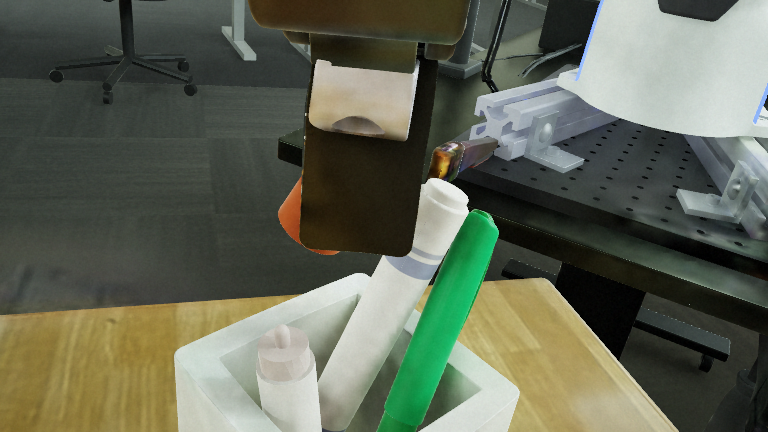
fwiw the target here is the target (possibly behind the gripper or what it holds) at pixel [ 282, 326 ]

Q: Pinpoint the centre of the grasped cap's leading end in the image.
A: (310, 229)

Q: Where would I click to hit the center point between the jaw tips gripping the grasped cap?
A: (358, 215)

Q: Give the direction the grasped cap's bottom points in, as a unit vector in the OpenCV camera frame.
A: [-0.56, 0.73, 0.38]

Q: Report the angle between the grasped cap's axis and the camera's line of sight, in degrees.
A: 62

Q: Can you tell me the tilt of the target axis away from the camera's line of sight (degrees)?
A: 50

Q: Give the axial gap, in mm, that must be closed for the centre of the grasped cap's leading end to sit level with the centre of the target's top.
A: 25.3 mm

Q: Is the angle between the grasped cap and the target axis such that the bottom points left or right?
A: Left

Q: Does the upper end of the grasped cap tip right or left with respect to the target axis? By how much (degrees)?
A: 27° right

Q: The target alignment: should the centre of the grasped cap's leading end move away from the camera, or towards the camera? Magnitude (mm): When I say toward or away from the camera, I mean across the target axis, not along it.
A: 2.1 mm towards

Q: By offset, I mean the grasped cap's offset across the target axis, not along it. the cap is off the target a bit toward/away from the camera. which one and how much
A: away, 2.1 mm

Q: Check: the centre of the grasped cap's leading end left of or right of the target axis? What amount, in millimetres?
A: 4.8 mm right

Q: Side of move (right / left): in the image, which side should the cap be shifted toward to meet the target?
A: Left
